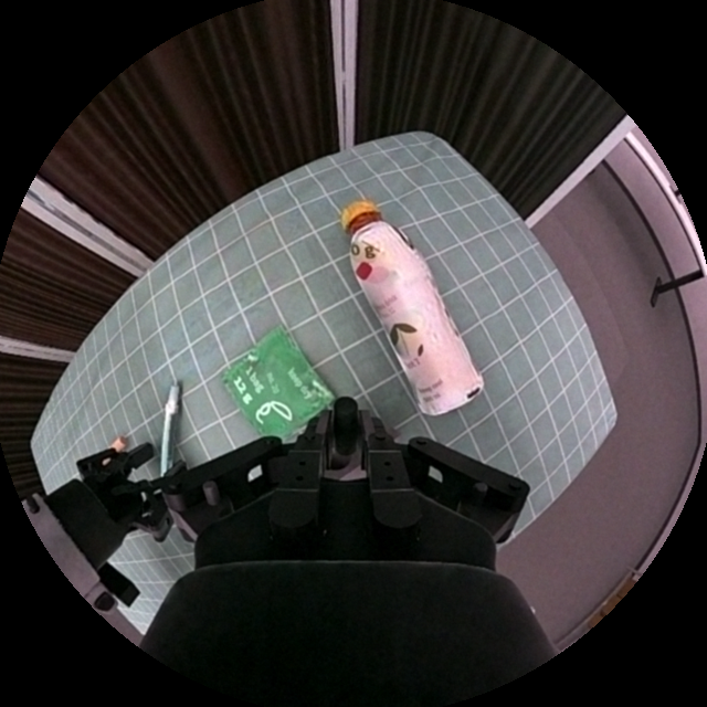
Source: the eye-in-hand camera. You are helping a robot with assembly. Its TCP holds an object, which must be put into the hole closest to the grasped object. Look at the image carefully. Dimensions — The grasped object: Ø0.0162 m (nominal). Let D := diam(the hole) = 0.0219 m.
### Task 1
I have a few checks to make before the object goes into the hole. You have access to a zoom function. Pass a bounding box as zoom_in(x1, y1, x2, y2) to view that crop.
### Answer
zoom_in(250, 360, 380, 490)
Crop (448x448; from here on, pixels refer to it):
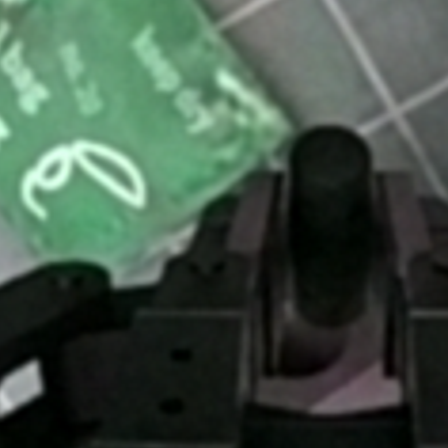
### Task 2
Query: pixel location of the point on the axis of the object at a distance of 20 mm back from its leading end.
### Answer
(330,233)
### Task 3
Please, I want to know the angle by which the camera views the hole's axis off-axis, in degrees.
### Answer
41.0
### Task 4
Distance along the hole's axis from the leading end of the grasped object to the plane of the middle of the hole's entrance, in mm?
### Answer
13.6 mm
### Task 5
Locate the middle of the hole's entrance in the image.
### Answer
(295,338)
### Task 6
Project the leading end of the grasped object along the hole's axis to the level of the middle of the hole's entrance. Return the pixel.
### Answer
(333,338)
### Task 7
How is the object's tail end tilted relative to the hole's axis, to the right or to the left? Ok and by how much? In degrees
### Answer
1.1° right
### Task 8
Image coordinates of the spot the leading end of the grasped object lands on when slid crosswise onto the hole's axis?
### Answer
(291,294)
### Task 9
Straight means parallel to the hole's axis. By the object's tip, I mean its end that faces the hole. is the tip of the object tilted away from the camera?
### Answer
yes
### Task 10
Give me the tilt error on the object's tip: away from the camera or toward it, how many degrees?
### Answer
Away from the camera, 9.9°
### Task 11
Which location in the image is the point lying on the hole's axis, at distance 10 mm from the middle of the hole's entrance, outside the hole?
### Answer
(292,306)
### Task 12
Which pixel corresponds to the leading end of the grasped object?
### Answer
(330,294)
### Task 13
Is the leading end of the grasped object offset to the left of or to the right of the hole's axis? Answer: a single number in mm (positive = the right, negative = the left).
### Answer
7.8
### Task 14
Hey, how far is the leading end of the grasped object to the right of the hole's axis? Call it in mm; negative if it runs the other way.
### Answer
7.8
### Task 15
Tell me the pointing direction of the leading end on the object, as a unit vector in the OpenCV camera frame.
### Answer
[-0.02, 0.82, 0.57]
